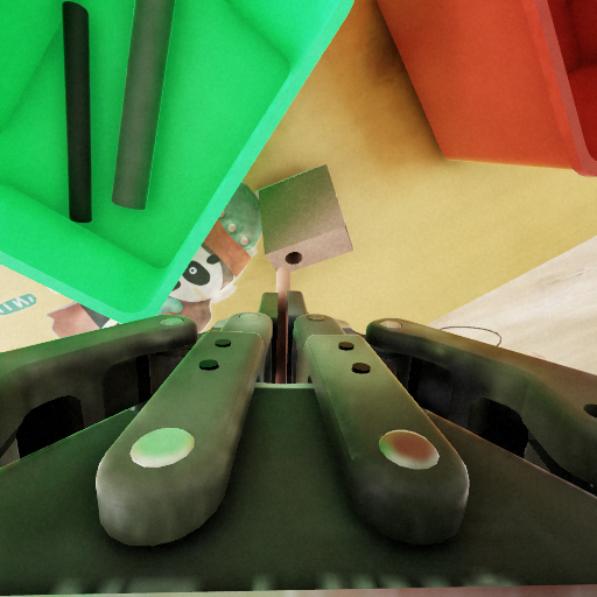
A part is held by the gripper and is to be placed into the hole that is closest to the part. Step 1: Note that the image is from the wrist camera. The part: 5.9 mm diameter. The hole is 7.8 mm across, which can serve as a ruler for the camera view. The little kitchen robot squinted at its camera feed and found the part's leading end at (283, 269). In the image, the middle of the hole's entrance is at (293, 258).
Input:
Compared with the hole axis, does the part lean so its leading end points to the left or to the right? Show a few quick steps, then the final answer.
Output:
Leading end at (283, 269)
30 mm back along its center line: (281, 328)
If it were straight, that would be at (292, 329)
The difference has a component of 10.0 px to the left
At about 2.67 px/mm, that's 10.0 / 2.67 = 3.7 mm
Its tail end leans asin(3.7 / 30) = 7° that way, so its leading end points to the right
=> Right
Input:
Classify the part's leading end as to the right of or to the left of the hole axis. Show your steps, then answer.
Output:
Leading end at (283, 269), hole at (293, 258)
Gap along the axis ≈ 6.0 mm
Pushed straight in, it lands at (282, 259)
Its miss has a component of 11.6 px to the left
Scale that way ≈ 2.28 px/mm
Offset = 11.6 / 2.28 = 5.1 mm
=> Left
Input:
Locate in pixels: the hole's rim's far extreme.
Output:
(294, 264)
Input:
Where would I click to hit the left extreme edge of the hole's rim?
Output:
(284, 259)
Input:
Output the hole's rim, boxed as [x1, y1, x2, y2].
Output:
[285, 251, 302, 264]
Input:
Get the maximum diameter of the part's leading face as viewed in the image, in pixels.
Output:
14 px
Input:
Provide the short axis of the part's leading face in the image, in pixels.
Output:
9 px
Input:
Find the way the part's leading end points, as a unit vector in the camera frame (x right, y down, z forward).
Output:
[0.00, -0.78, 0.62]
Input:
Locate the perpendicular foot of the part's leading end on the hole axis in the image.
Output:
(295, 268)
